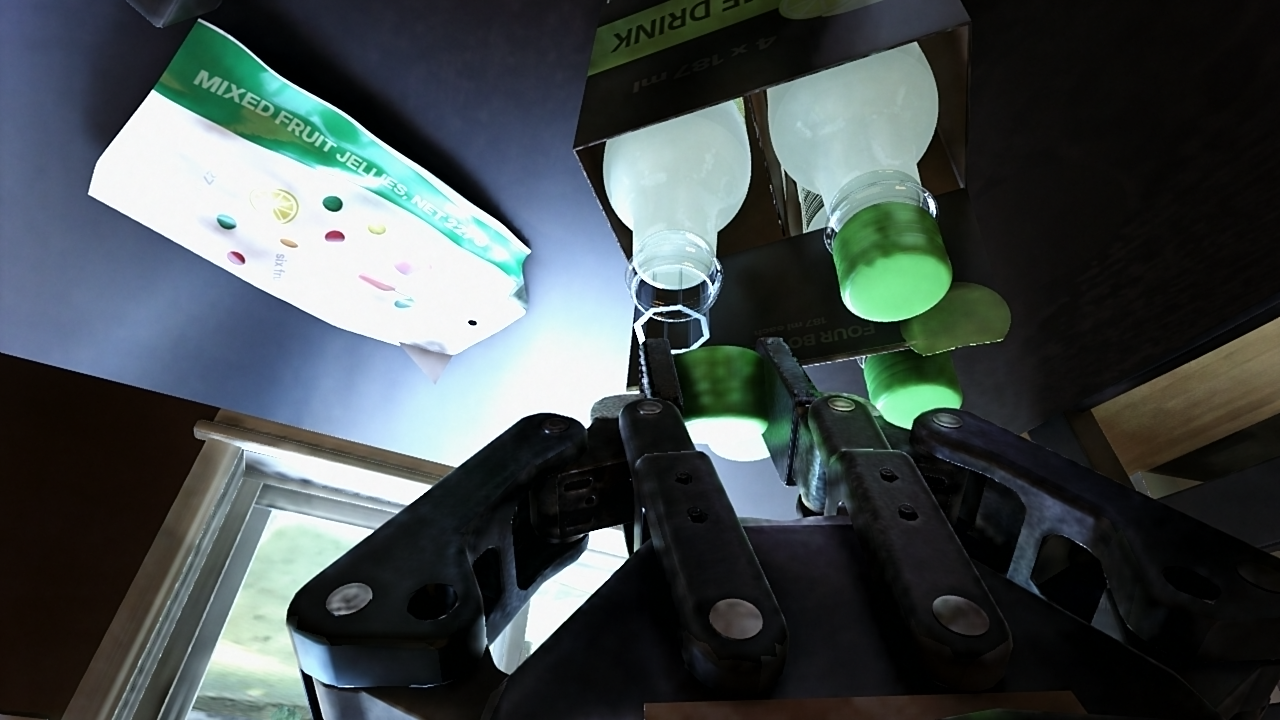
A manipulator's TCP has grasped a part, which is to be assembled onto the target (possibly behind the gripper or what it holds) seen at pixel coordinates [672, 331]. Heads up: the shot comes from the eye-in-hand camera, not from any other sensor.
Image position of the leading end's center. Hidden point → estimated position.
(714, 364)
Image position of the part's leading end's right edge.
(764, 361)
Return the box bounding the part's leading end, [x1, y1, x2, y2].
[664, 344, 764, 381]
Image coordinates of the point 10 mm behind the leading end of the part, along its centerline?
(716, 401)
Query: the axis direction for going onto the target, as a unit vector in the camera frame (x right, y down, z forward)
[0.05, -0.78, 0.62]
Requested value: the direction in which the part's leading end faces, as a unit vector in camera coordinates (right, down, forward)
[-0.03, -0.93, 0.37]
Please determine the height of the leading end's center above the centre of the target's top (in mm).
12
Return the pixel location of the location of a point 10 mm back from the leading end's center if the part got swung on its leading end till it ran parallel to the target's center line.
(715, 396)
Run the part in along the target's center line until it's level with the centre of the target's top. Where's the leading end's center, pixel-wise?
(713, 328)
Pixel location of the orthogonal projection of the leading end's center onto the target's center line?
(671, 366)
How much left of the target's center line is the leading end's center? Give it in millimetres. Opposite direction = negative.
-11
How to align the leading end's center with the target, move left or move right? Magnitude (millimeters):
11 mm left
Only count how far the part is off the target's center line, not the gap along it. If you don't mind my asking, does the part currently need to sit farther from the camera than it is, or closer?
farther
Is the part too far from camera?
No
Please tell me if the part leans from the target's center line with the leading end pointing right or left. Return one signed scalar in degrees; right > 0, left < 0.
-3
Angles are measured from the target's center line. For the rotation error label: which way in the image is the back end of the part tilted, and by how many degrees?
Right, 3°
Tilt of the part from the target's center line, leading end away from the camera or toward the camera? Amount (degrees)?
17° toward
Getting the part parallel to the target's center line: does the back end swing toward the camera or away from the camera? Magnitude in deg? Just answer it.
17° toward
